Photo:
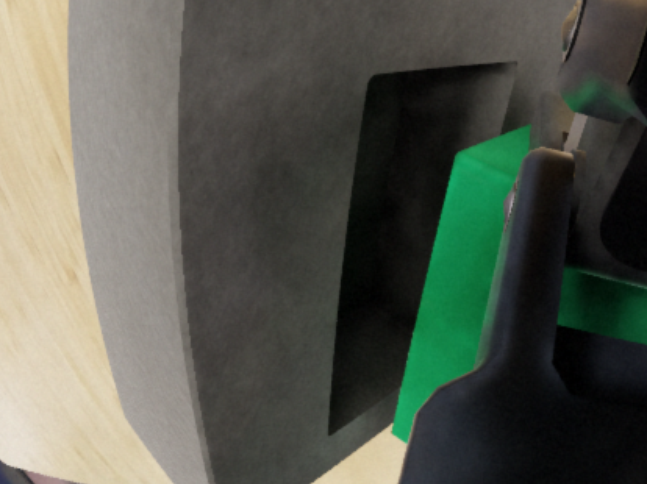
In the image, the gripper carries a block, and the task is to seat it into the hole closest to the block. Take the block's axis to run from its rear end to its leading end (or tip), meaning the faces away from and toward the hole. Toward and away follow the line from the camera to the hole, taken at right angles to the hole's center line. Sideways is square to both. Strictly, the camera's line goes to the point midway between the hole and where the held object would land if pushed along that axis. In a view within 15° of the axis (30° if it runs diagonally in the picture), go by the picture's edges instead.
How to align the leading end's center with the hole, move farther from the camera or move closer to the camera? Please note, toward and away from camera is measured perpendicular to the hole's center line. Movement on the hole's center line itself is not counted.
closer
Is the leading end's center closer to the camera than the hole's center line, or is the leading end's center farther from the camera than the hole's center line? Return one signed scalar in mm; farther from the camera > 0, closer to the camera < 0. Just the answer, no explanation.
13.7
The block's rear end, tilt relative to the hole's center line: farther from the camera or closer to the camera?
farther
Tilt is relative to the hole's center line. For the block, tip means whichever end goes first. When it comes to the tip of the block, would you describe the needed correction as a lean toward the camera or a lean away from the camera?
Away
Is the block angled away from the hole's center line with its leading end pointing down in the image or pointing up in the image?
down
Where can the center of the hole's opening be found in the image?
(416, 259)
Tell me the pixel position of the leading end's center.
(462, 285)
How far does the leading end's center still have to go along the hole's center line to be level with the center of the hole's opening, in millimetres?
4.1 mm
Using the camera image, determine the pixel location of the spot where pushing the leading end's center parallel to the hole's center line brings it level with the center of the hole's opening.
(446, 275)
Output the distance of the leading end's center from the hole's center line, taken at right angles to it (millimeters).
13.7 mm
